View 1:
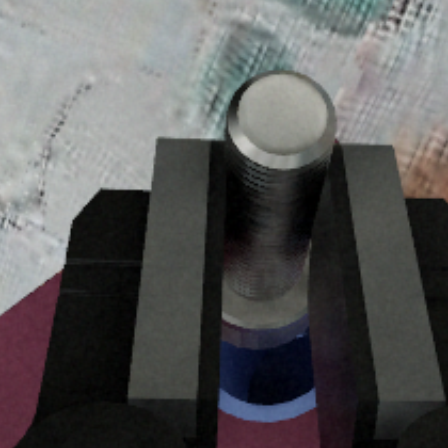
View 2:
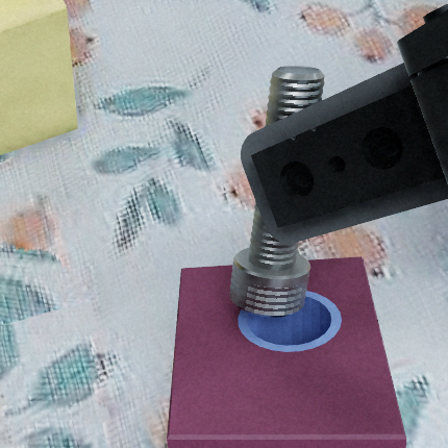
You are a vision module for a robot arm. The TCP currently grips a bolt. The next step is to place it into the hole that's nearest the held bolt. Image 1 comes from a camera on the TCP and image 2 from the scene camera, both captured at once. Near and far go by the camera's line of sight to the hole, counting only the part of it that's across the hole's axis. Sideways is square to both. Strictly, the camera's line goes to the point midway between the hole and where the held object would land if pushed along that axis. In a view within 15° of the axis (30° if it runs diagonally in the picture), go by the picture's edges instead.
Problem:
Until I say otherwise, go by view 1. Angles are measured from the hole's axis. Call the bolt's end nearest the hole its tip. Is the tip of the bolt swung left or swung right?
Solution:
It's swung left.

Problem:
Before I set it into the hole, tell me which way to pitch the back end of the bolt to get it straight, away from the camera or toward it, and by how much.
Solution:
Away from the camera by 8°

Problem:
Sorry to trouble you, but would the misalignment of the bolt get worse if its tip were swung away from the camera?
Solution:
Yes

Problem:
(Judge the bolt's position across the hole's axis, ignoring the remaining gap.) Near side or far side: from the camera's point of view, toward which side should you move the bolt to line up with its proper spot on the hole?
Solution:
Near side
